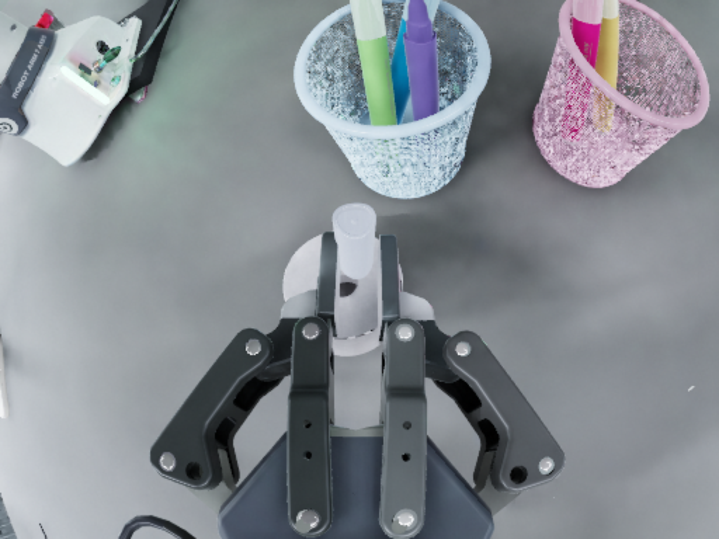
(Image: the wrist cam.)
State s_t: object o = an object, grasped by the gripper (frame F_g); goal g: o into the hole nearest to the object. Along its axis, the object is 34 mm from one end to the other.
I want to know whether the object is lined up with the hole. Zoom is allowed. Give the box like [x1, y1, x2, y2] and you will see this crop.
[260, 180, 420, 340]
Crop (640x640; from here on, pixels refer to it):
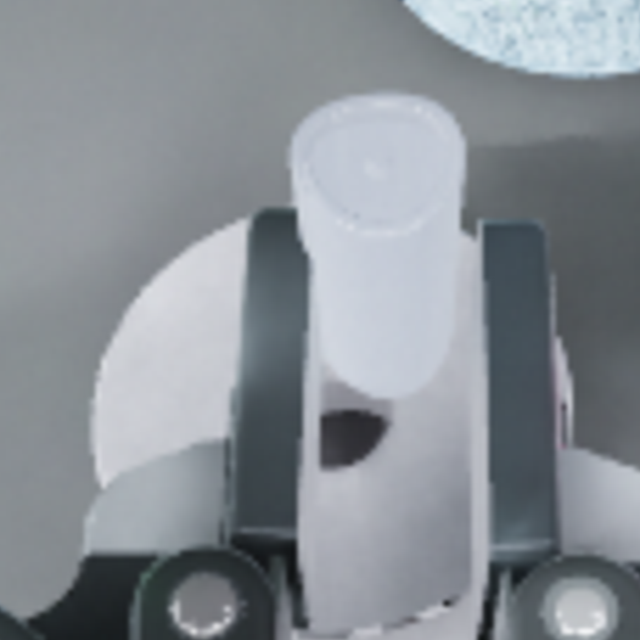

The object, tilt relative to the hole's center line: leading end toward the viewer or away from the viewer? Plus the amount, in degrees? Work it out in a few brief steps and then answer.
Leading end at [384, 333]
30 mm back along its center line: [379, 183]
If it were straight, that would be at [369, 178]
The difference has a component of 6.3 px toward the viewer
At about 9.11 px/mm, that's 6.3 / 9.11 = 0.7 mm
Its rear end leans asin(0.7 / 30) = 1° that way, so its leading end points away from the viewer
=> away, 1 deg

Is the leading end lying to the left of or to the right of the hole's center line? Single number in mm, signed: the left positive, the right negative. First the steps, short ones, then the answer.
Leading end at [384, 333], hole at [329, 401]
Gap along the axis ≈ 20.7 mm
Pushed straight in, it lands at [392, 411]
Its miss has a component of 61.4 px to the right
Scale that way ≈ 8.1 px/mm
Offset = 61.4 / 8.1 = 7.6 mm
=> -7.6

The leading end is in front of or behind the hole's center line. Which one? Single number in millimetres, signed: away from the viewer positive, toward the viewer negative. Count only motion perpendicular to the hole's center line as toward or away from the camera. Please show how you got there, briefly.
Leading end at [384, 333], hole at [329, 401]
Gap along the axis ≈ 20.7 mm
Pushed straight in, it lands at [392, 411]
Its miss has a component of 19.1 px toward the viewer
Scale that way ≈ 7.34 px/mm
Offset = 19.1 / 7.34 = 2.6 mm
=> -2.6

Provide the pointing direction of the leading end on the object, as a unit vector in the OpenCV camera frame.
[0.01, 0.43, 0.90]

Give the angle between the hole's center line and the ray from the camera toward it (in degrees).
25 deg

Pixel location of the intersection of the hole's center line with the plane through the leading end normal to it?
[313, 322]

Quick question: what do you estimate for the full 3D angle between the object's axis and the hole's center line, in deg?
2 deg
